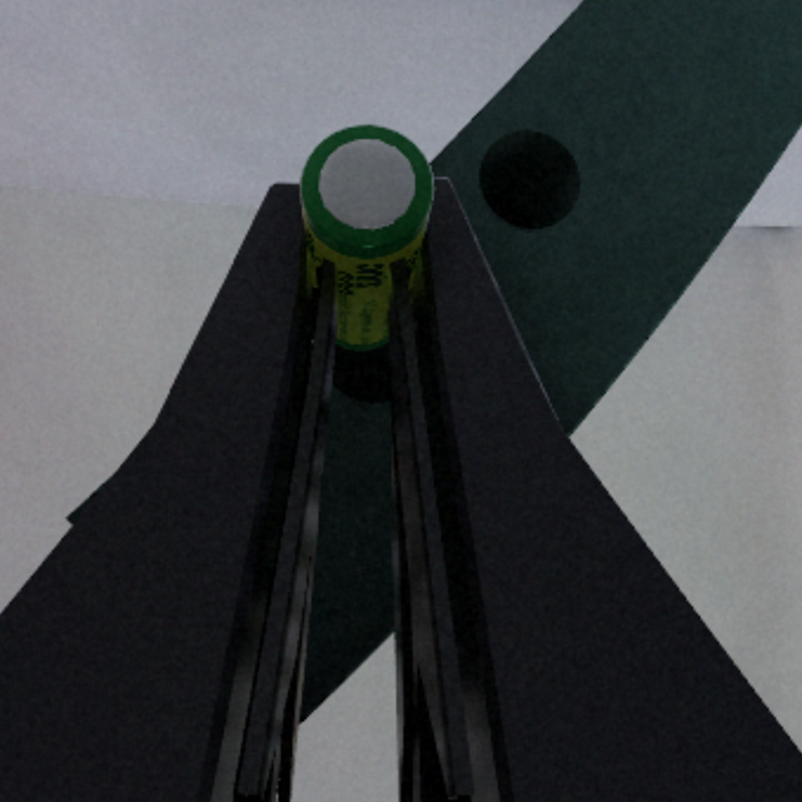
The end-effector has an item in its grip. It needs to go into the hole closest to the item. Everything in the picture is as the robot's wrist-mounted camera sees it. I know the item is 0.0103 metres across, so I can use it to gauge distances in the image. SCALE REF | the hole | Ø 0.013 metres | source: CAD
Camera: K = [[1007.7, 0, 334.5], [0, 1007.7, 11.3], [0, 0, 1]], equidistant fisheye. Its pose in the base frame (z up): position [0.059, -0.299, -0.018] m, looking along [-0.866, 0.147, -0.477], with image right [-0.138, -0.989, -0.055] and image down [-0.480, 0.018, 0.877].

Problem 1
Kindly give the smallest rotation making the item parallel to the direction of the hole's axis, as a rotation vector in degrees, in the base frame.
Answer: [0, -1, -4]
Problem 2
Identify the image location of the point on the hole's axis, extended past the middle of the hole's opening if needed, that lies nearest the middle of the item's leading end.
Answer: (374, 347)
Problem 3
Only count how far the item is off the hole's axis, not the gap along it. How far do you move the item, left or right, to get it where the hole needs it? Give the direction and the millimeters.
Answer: 1.6 mm right
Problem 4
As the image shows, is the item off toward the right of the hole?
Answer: No
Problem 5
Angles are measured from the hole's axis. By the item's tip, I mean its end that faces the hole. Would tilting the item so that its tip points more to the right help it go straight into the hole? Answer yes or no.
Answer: no
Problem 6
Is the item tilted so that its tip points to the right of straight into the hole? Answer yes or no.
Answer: yes
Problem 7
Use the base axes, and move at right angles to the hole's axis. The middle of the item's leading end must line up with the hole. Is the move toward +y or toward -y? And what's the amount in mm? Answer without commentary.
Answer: 1.8 mm -y
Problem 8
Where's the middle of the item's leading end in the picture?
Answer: (360, 310)
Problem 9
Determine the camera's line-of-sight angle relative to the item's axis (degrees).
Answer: 13
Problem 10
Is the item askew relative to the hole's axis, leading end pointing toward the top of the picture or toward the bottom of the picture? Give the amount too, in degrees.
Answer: 1° down
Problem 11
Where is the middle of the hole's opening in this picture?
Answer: (374, 347)
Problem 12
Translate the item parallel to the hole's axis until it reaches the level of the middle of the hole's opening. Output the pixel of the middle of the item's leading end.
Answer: (360, 310)
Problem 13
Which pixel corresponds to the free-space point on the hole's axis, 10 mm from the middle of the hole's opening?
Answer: (383, 332)
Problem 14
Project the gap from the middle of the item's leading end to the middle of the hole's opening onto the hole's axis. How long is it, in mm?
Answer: Hard to tell when looking along the axis: roughly 0 to 2 mm. A side view would settle it.
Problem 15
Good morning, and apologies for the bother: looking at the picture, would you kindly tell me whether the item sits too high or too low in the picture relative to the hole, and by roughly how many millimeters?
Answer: Too high, by 4.4 mm
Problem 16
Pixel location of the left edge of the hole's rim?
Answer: (317, 347)
